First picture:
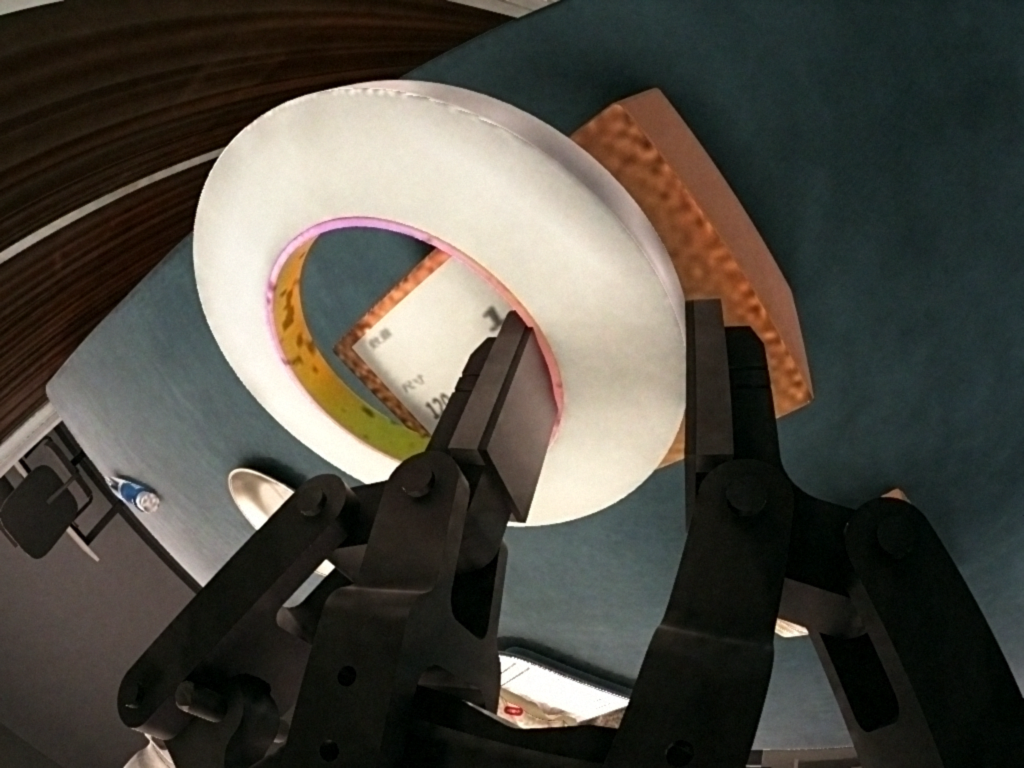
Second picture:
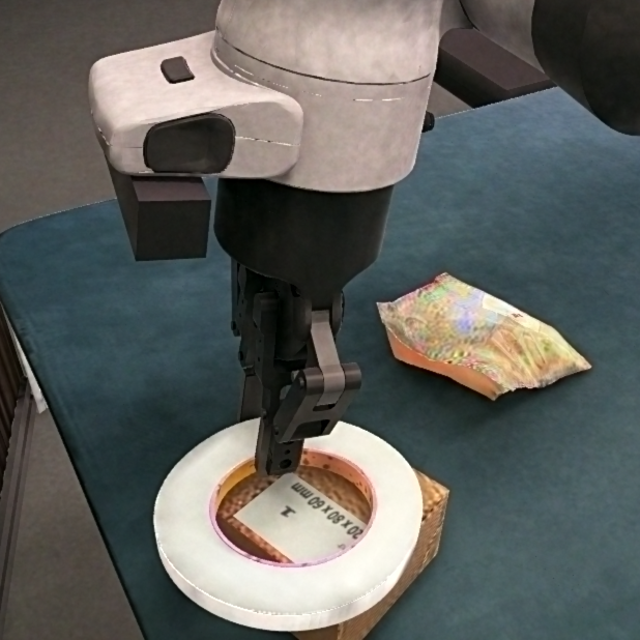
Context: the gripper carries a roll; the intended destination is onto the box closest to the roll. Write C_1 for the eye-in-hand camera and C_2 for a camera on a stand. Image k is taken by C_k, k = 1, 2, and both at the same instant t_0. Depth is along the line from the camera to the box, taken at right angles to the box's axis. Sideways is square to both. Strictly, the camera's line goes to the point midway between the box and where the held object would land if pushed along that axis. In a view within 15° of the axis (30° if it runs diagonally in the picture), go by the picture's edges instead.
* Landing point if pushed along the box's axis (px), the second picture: [296, 532]
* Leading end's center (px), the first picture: [427, 346]
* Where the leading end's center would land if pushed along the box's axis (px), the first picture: [448, 322]
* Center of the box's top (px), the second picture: [314, 487]
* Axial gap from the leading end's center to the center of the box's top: 1.18 cm
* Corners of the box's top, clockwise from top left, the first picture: [329, 351], [609, 89], [820, 406], [505, 525]
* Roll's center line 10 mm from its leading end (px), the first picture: [411, 374]
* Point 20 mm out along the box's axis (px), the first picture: [518, 423]

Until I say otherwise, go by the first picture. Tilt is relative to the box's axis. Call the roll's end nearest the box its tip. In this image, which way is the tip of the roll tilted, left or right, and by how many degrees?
Left, 7 degrees
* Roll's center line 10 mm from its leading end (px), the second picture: [297, 502]
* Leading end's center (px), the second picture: [295, 517]
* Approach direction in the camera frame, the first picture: [0.33, -0.58, 0.75]
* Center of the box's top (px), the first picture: [543, 374]

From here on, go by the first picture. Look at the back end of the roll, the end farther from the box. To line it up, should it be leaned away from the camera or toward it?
Toward it

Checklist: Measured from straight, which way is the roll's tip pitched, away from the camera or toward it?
The tip is pitched 4° toward the camera.
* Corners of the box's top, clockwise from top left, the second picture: [173, 485], [293, 392], [451, 489], [340, 609]
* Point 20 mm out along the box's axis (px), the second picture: [313, 462]
